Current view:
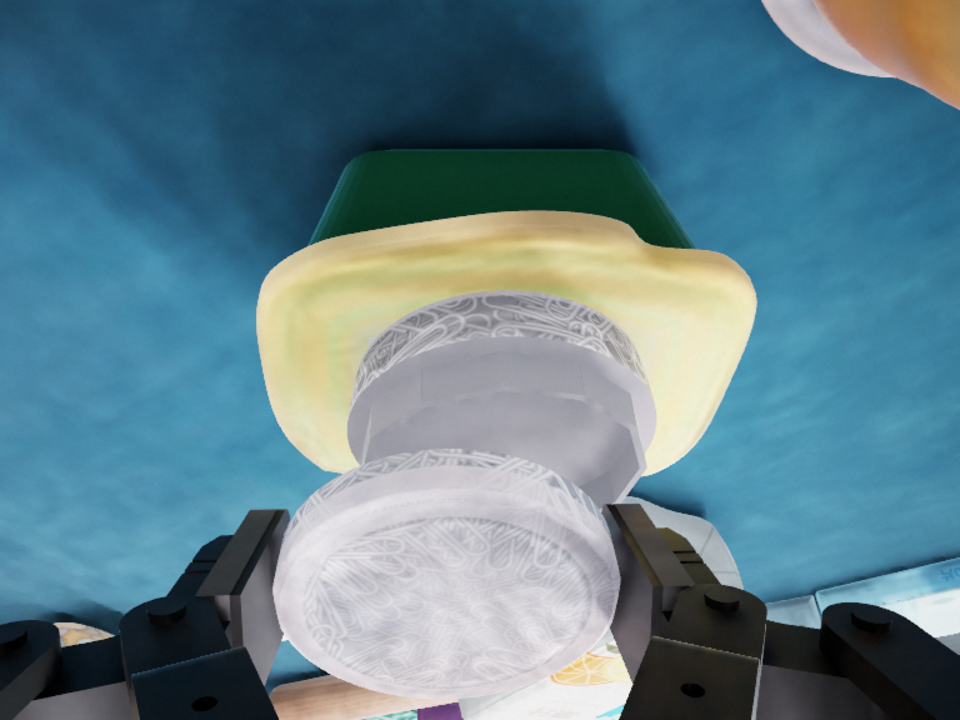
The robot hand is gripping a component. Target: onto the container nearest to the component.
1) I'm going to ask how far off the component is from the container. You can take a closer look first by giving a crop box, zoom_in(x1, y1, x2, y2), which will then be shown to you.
zoom_in(110, 130, 700, 720)
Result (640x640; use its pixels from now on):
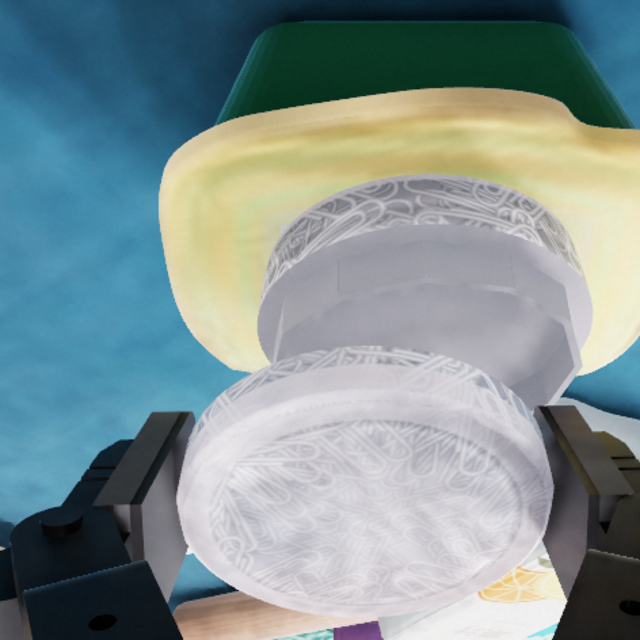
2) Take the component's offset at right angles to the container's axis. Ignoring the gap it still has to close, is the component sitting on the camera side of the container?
No
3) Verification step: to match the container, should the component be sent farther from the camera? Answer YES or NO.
NO
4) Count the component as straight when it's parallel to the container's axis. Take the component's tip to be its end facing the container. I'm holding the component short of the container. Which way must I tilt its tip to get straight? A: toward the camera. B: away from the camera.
A
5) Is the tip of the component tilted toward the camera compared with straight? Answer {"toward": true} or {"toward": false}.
{"toward": false}
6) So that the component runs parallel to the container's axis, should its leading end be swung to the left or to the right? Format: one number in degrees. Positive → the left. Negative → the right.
-1
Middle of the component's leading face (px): [366, 474]
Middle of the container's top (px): [427, 373]
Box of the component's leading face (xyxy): [185, 345, 544, 572]
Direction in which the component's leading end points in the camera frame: [-0.04, -0.61, 0.79]
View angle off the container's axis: 59 degrees
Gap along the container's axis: 0.0160 m
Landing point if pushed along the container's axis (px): [366, 393]
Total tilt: 12 degrees
